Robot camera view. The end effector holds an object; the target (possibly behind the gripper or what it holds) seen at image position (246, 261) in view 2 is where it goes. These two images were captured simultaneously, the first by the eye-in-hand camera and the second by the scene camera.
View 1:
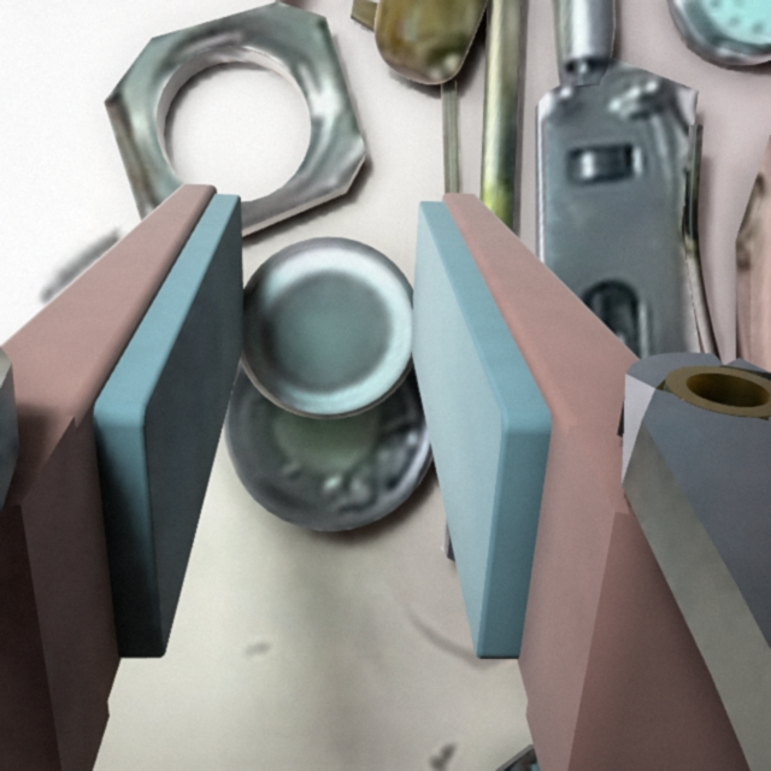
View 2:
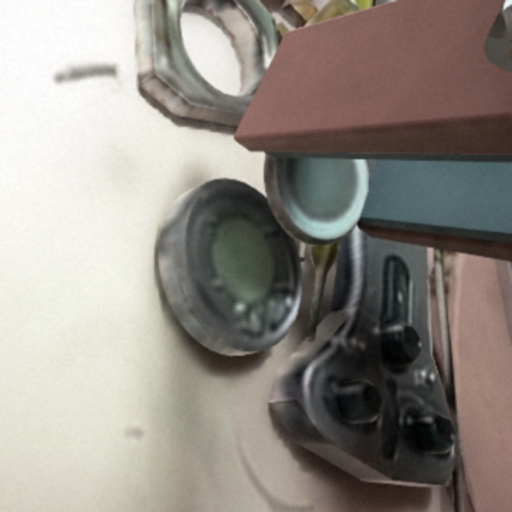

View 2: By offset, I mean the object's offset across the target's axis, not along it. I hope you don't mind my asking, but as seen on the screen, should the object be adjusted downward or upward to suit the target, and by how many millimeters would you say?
Downward, 10 mm

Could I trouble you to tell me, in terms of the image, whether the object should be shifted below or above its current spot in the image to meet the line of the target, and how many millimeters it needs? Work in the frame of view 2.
Below, 10 mm

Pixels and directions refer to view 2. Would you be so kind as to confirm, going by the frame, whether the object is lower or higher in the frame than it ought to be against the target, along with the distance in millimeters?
Higher, 10 mm

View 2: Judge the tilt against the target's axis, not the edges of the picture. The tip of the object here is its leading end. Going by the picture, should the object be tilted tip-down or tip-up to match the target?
tip-down

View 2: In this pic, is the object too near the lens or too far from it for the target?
Too far

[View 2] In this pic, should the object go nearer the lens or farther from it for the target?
Nearer

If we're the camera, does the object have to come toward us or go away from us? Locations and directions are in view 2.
toward us

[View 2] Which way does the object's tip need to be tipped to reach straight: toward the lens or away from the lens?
Toward the lens, by 8.5°.
